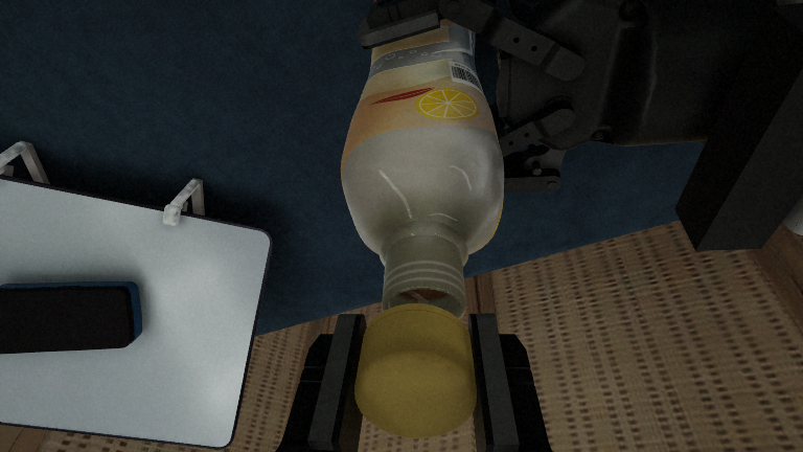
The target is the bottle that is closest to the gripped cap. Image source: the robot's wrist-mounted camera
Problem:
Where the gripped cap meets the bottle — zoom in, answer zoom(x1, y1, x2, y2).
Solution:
zoom(290, 220, 520, 450)
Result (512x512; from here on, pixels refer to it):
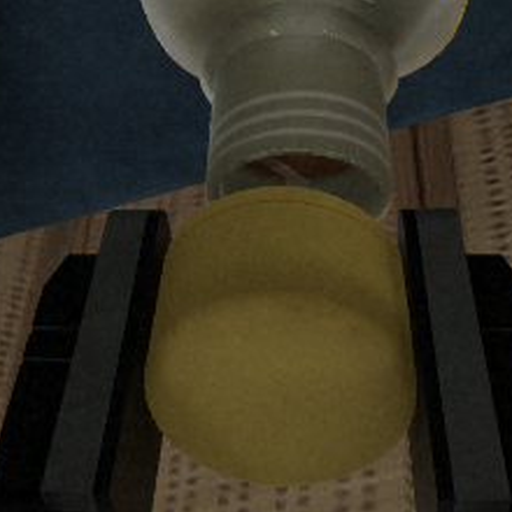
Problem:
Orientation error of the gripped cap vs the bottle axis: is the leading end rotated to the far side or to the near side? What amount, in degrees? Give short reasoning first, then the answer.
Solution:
If it were straight, the gripped cap would be seen about 63° from end-on
It's seen about 44° from end-on
Its rear end leans 63 - 44 = 19° to the near side, so its leading end points to the far side
=> 19° to the far side
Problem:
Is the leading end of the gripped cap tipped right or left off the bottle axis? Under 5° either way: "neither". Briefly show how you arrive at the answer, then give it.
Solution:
Leading end at [283, 280]
10 mm back along its center line: [281, 341]
If it were straight, that would be at [282, 358]
The difference has a component of 0.9 px left
At about 8.43 px/mm, that's 0.9 / 8.43 = 0.1 mm
Its rear end leans asin(0.1 / 10) = 1° that way, so its leading end points right
=> neither
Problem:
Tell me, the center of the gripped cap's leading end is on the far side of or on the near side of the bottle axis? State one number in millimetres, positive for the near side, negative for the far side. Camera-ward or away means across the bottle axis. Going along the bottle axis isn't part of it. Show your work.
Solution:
Leading end at [283, 280], bottle at [298, 200]
Gap along the axis ≈ 12.9 mm
Pushed straight on, it lands at [285, 192]
Its miss has a component of 7.1 px to the near side
Scale that way ≈ 3.88 px/mm
Offset = 7.1 / 3.88 = 1.8 mm
=> 1.8
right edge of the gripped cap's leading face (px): [405, 284]
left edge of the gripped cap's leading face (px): [163, 276]
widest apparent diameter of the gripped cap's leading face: 242 px
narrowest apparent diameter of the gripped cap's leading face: 181 px
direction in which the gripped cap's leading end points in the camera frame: [0.06, -0.47, 0.88]
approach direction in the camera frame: [0.04, -0.74, 0.68]
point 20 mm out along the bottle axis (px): [297, 341]
